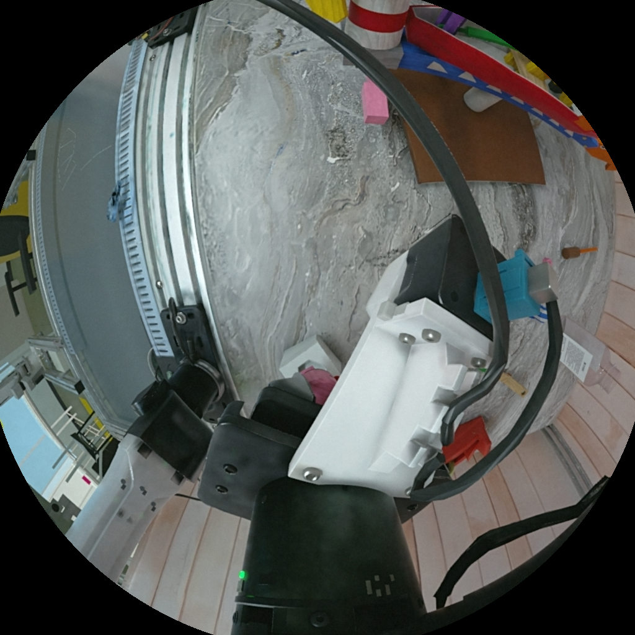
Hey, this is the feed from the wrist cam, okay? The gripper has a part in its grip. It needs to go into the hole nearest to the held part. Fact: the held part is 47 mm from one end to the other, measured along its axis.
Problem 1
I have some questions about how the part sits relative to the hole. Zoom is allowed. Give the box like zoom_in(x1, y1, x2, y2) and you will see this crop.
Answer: zoom_in(260, 320, 360, 420)
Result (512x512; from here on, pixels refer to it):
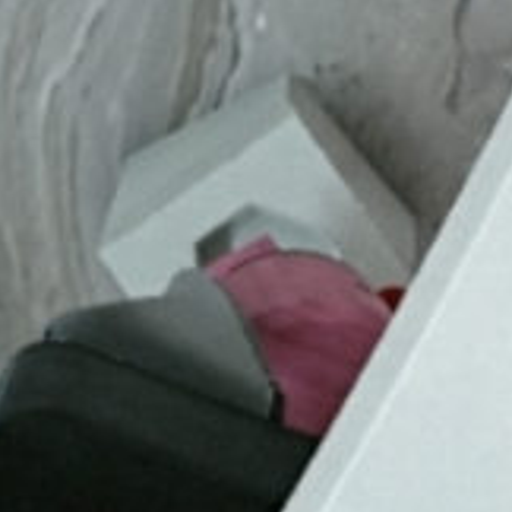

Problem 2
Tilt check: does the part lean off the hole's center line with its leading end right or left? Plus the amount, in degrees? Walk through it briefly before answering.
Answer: Leading end at (277, 319)
30 mm back along its center line: (300, 379)
If it were straight, that would be at (295, 382)
The difference has a component of 6.2 px right
At about 6.81 px/mm, that's 6.2 / 6.81 = 0.9 mm
Its tail end leans asin(0.9 / 30) = 2° that way, so its leading end points left
Answer: 2° left

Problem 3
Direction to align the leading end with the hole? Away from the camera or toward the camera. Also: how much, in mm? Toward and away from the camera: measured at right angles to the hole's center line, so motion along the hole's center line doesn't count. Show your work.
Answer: Leading end at (277, 319), hole at (271, 288)
Gap along the axis ≈ 26.7 mm
Pushed straight in, it lands at (266, 277)
Its miss has a component of 12.0 px toward the camera
Scale that way ≈ 4.93 px/mm
Offset = 12.0 / 4.93 = 2.4 mm
Answer: 2.4 mm away

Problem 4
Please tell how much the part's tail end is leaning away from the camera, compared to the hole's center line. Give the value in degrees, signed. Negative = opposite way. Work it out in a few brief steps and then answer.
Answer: If it were straight, the part would be seen about 19° from end-on
It's seen about 18° from end-on
Its tail end leans 19 - 18 = 1° toward the camera, so its leading end points away from the camera
Answer: -1

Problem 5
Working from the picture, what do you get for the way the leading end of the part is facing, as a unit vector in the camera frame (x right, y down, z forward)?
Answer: [-0.13, -0.02, 0.99]
